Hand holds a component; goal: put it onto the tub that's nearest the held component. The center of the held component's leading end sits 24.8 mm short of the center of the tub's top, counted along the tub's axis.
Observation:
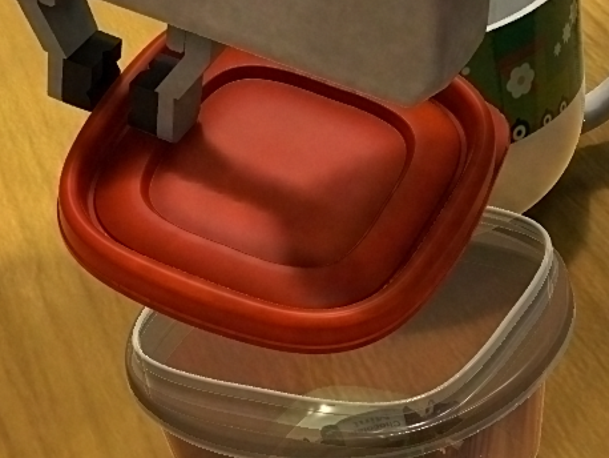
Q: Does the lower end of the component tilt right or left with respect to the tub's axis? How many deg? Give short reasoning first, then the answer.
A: Lower end at [287, 180]
10 mm back along its center line: [287, 156]
If it were straight, that would be at [282, 150]
The difference has a component of 3.8 px right
At about 3.55 px/mm, that's 3.8 / 3.55 = 1.1 mm
Its back end leans asin(1.1 / 10) = 6° that way, so its lower end points left
Answer: 6 degrees left
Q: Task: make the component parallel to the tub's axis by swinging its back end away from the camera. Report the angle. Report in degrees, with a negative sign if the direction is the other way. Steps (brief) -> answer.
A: If it were straight, the component would be seen about 60° from end-on
It's seen about 42° from end-on
Its back end leans 60 - 42 = 18° towards the camera, so its lower end points away from the camera
Answer: 18
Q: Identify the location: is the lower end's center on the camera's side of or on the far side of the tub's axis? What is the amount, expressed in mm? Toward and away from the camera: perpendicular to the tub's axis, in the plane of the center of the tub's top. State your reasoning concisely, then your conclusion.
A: Lower end at [287, 180], tub at [342, 287]
Gap along the axis ≈ 24.8 mm
Pushed straight on, it lands at [299, 254]
Its miss has a component of 39.7 px away from the camera
Scale that way ≈ 1.85 px/mm
Offset = 39.7 / 1.85 = 21.5 mm
Answer: 21.5 mm to the far side
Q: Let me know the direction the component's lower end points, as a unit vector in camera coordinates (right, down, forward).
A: [0.03, 0.66, 0.75]
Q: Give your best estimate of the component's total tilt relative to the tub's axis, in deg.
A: 19
